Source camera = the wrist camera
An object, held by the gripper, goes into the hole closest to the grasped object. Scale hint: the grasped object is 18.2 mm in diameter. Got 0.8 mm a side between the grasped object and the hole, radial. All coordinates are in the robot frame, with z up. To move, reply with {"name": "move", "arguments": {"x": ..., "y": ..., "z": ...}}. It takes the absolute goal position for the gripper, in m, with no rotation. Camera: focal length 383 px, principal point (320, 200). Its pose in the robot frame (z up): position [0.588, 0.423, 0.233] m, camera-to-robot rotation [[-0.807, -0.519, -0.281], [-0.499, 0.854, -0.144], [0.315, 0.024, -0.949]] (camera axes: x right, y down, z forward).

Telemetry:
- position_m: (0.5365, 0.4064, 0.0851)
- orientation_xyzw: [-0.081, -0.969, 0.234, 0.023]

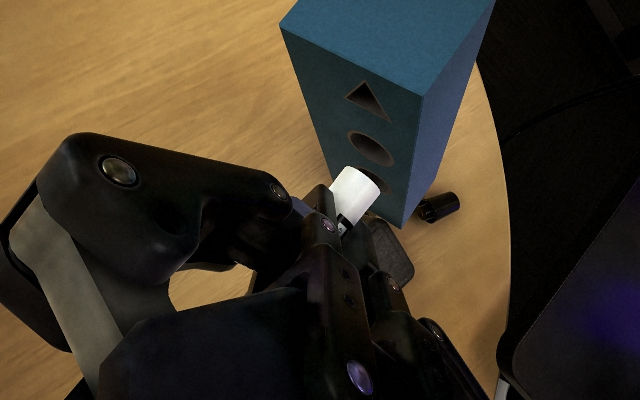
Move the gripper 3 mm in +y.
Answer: {"name": "move", "arguments": {"x": 0.5365, "y": 0.4094, "z": 0.0851}}
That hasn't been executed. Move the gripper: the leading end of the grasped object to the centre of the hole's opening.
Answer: {"name": "move", "arguments": {"x": 0.5414, "y": 0.3947, "z": 0.0875}}
